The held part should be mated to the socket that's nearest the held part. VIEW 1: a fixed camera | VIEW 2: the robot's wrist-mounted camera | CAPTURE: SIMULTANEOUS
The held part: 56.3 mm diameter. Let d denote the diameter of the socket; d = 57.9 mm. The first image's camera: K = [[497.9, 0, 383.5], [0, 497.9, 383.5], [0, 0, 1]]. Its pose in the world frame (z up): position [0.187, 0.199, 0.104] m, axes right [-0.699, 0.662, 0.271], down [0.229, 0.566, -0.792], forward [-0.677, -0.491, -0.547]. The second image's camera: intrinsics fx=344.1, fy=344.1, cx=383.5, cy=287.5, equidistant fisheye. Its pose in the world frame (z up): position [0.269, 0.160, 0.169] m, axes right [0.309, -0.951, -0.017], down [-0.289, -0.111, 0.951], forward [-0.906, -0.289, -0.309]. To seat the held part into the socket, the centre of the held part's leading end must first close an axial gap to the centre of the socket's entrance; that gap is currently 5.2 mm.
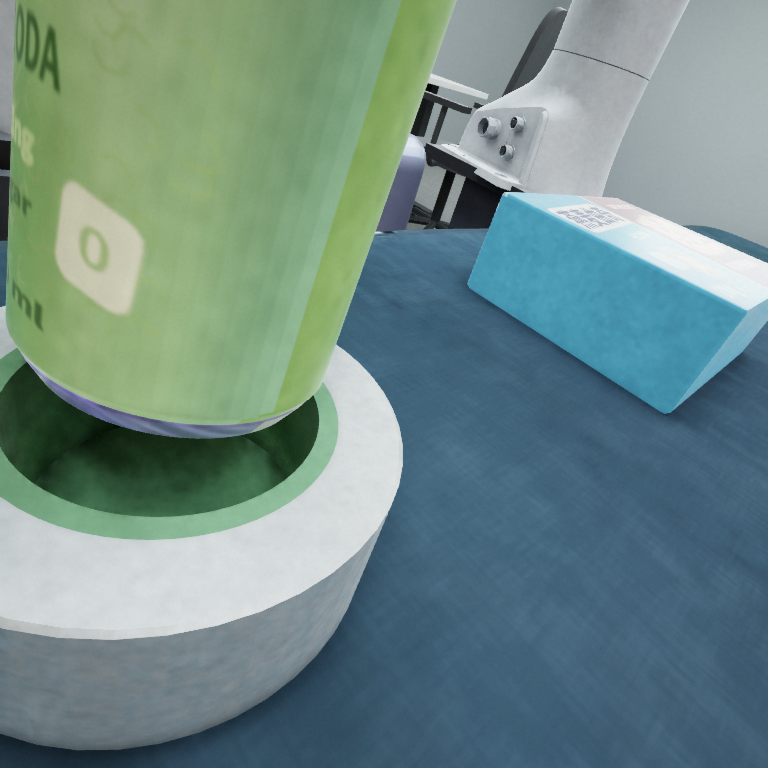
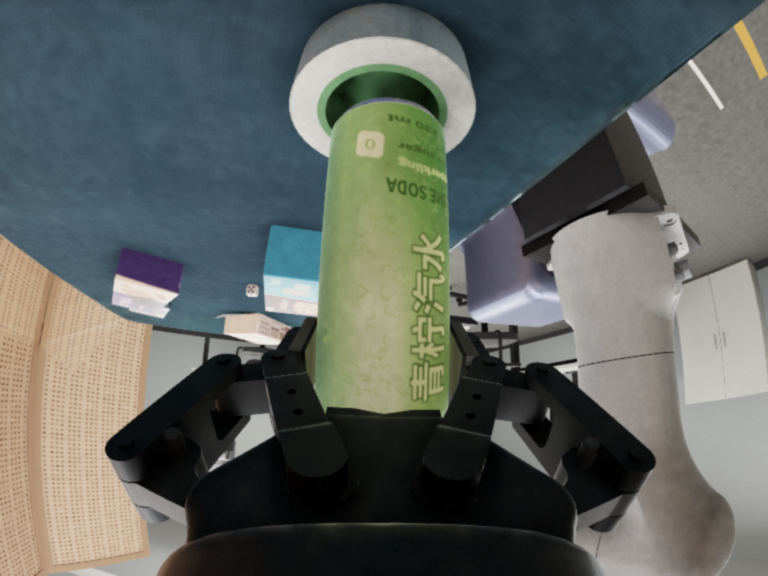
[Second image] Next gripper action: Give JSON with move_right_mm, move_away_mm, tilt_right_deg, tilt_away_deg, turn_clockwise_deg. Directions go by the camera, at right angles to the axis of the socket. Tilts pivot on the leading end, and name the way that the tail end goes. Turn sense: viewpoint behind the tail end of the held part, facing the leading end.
{"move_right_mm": -3.2, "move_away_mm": -3.5, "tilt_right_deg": 0, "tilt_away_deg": -9, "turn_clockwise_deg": 0}
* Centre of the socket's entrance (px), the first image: [176, 400]
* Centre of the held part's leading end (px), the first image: [179, 364]
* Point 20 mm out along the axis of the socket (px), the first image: [181, 313]
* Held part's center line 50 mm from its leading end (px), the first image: [234, 97]
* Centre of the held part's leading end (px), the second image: [388, 127]
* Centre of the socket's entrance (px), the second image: [382, 115]
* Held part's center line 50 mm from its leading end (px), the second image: [386, 217]
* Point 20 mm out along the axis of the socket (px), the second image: [381, 143]
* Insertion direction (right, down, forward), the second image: [0.02, -0.95, 0.31]
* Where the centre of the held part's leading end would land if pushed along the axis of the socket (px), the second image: [388, 120]
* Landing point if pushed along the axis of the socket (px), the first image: [178, 385]
